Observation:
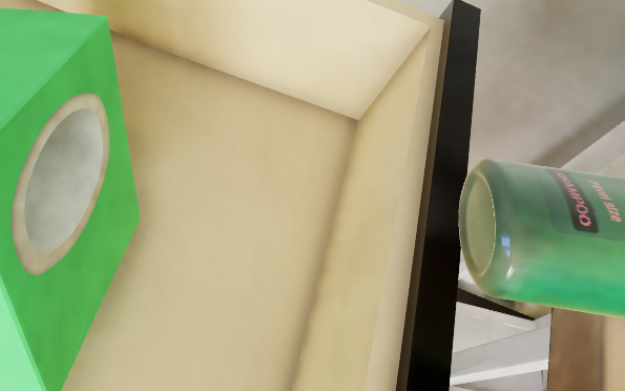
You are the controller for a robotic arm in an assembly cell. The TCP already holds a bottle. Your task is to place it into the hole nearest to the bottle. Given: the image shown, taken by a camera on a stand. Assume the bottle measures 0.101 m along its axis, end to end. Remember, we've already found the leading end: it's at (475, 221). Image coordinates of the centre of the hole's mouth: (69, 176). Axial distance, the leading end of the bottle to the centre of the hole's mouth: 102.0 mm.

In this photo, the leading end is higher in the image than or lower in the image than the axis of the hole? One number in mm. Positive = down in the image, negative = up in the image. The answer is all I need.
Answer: 2.5

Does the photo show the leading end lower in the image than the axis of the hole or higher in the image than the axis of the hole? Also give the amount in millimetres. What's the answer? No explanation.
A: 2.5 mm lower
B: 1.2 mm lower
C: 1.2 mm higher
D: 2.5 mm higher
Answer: A

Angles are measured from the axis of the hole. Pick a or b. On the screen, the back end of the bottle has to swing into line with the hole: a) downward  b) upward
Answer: b

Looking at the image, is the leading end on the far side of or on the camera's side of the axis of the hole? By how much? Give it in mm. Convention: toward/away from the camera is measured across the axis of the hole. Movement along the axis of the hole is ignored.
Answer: far side, 1.7 mm

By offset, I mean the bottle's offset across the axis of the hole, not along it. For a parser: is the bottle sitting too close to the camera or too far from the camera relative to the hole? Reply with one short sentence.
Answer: It is too far from the camera.

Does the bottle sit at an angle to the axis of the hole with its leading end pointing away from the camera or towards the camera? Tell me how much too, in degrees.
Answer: towards, 2°

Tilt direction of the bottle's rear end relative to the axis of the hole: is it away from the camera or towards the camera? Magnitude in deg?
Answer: away, 2°

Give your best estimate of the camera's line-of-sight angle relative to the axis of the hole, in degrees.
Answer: 66°

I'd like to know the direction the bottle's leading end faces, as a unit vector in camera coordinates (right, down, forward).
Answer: [-0.99, -0.15, 0.00]

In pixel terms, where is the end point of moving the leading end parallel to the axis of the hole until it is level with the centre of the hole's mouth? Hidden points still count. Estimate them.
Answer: (71, 186)

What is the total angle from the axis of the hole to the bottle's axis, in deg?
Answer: 4°
